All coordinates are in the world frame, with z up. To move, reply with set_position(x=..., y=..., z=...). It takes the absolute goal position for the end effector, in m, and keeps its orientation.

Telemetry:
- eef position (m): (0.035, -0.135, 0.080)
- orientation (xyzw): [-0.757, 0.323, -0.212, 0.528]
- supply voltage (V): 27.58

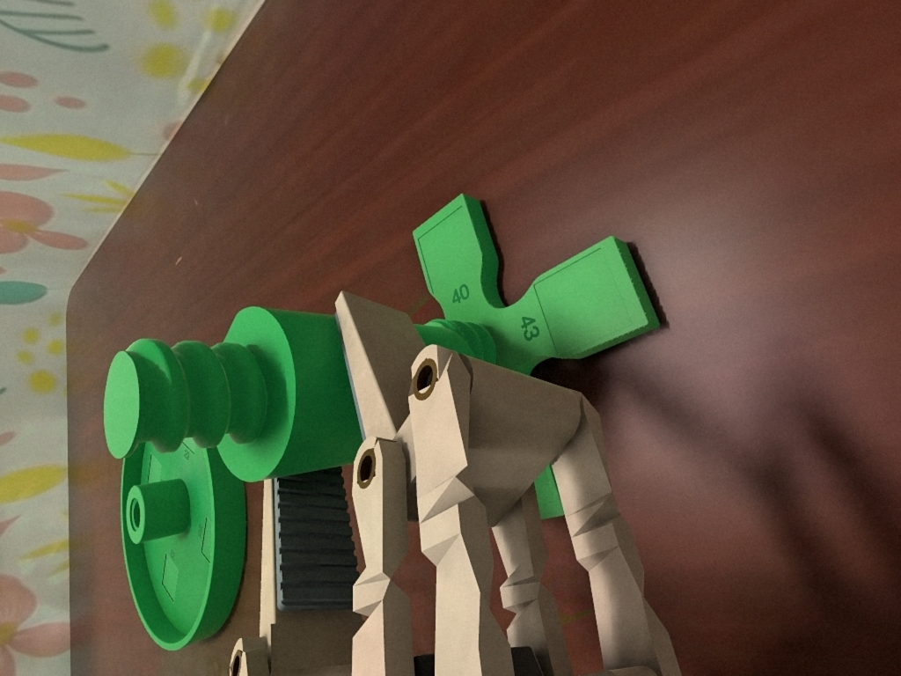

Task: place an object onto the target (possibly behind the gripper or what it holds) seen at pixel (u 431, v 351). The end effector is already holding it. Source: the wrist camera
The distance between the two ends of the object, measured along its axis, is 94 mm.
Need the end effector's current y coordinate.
-0.135

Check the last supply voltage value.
27.58 V

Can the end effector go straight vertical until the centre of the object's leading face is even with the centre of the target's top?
set_position(x=0.035, y=-0.135, z=0.077)

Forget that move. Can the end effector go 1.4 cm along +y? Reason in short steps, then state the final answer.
Now at (0.035, -0.135, 0.080)
Move by (0.000, 0.014, 0.000)
x: 0.035 + 0.000 = 0.035
y: -0.135 + 0.014 = -0.121
z: 0.080 + 0.000 = 0.080
=> set_position(x=0.035, y=-0.121, z=0.080)
